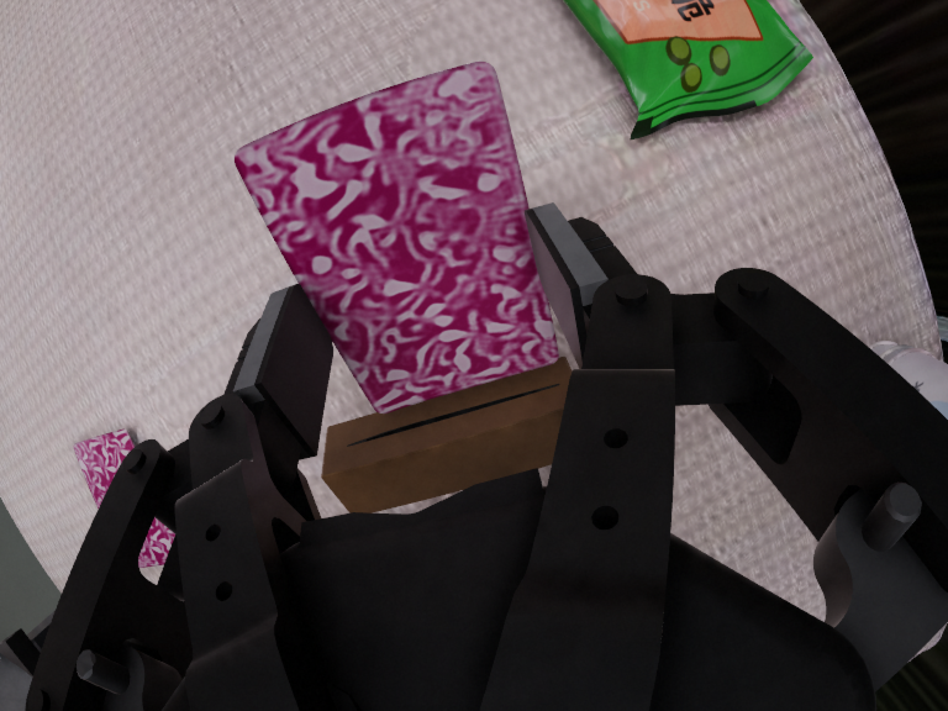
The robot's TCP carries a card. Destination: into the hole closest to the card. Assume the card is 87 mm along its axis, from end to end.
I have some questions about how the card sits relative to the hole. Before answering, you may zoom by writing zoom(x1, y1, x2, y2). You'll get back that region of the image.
zoom(170, 20, 710, 560)
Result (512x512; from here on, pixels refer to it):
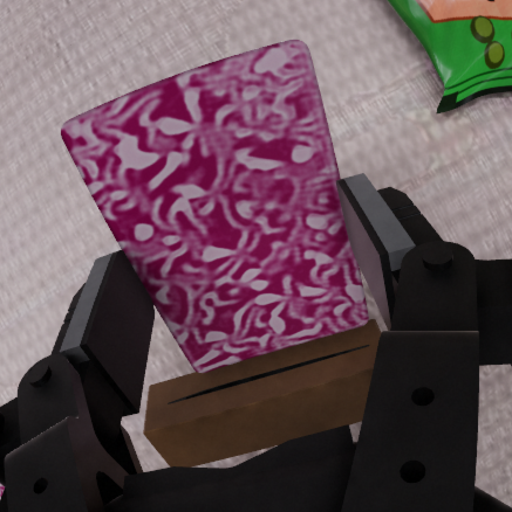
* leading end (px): (282, 349)
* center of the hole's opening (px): (265, 374)
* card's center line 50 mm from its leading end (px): (228, 216)
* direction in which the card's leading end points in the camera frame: [0.25, 0.69, 0.68]
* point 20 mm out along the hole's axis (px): (245, 330)
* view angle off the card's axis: 43.8 degrees
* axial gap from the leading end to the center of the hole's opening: 10 mm
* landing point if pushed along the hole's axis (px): (291, 371)
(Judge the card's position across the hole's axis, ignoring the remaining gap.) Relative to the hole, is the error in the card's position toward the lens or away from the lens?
Toward the lens
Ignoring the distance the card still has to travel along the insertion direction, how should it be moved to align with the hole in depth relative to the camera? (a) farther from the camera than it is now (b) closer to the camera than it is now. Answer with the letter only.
a
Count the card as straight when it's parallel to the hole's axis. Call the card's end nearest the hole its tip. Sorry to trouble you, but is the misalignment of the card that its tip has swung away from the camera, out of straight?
Yes
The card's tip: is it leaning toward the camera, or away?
away
